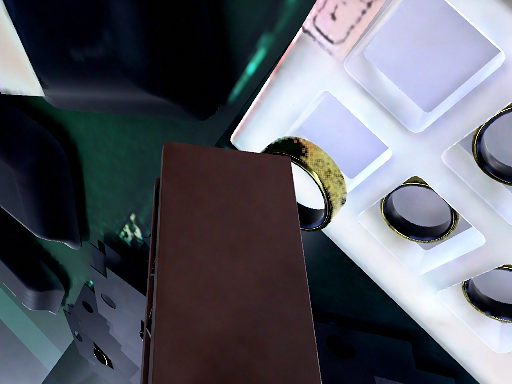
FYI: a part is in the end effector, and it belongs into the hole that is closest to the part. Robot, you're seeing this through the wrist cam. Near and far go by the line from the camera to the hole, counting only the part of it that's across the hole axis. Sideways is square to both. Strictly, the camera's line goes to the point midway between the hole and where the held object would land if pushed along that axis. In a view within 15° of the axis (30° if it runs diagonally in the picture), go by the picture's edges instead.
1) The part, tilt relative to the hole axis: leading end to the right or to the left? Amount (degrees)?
1 deg right
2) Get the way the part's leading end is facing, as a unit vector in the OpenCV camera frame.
[0.61, -0.57, 0.55]
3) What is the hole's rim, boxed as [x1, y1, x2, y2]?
[278, 87, 394, 200]
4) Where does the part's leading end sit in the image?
[305, 177]
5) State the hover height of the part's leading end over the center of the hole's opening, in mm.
28.6
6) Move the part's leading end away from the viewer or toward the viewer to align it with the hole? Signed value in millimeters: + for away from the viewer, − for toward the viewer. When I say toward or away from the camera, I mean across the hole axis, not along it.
9.2
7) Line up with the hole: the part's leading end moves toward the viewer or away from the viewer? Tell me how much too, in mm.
9.2 mm away
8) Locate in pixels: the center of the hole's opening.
[331, 148]
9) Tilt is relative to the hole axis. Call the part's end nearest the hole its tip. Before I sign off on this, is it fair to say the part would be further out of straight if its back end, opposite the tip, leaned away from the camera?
Yes
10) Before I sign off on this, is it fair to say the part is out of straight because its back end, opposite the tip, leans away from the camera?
Yes
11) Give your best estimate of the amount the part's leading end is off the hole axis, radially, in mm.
9.2
